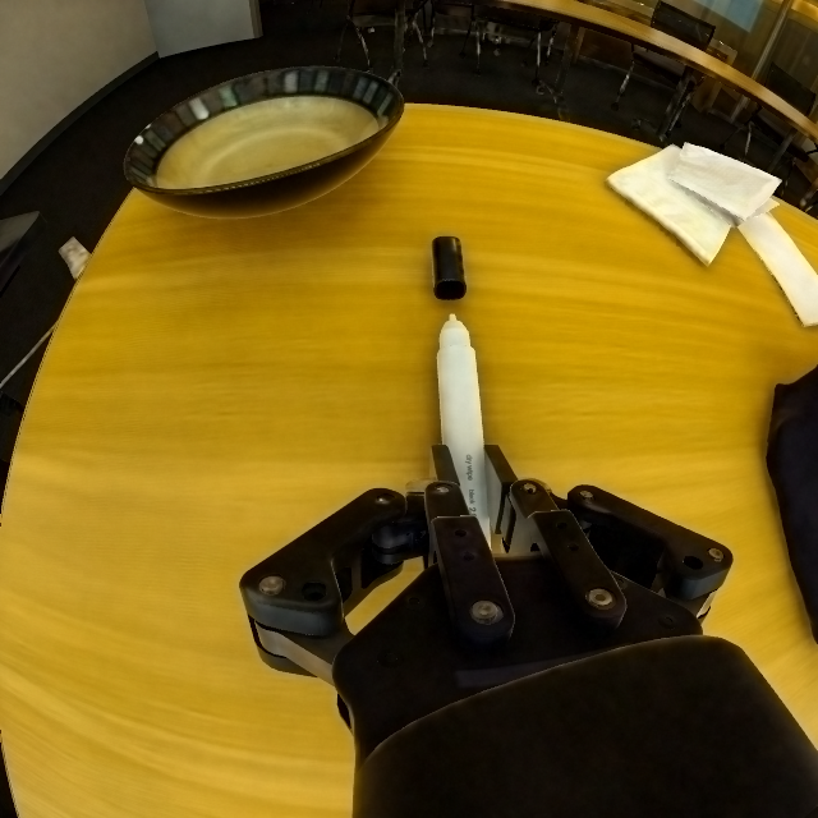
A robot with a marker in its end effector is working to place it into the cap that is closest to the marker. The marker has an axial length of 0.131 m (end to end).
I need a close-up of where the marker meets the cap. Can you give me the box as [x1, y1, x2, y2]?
[390, 240, 540, 390]
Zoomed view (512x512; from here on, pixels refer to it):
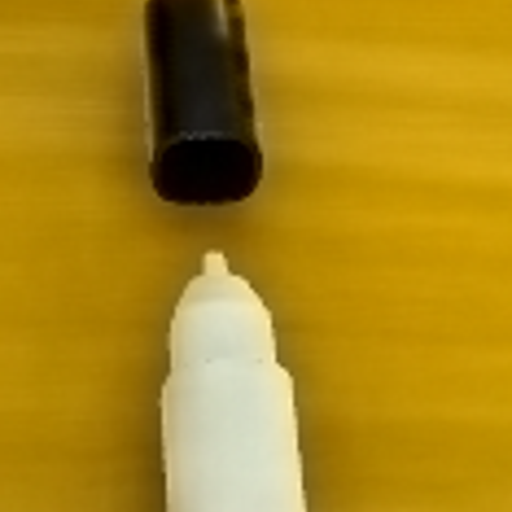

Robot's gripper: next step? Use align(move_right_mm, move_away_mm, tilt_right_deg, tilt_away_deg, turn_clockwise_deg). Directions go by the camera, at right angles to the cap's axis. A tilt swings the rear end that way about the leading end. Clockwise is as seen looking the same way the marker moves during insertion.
align(0.1, 1.5, -1, 1, 0)

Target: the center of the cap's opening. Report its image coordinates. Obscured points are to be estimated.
(206, 170)

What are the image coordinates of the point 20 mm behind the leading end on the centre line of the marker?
(223, 365)

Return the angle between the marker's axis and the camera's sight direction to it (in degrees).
51.8

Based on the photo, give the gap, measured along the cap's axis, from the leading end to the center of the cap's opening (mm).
18.3

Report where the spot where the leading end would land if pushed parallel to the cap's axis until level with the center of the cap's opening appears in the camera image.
(204, 164)
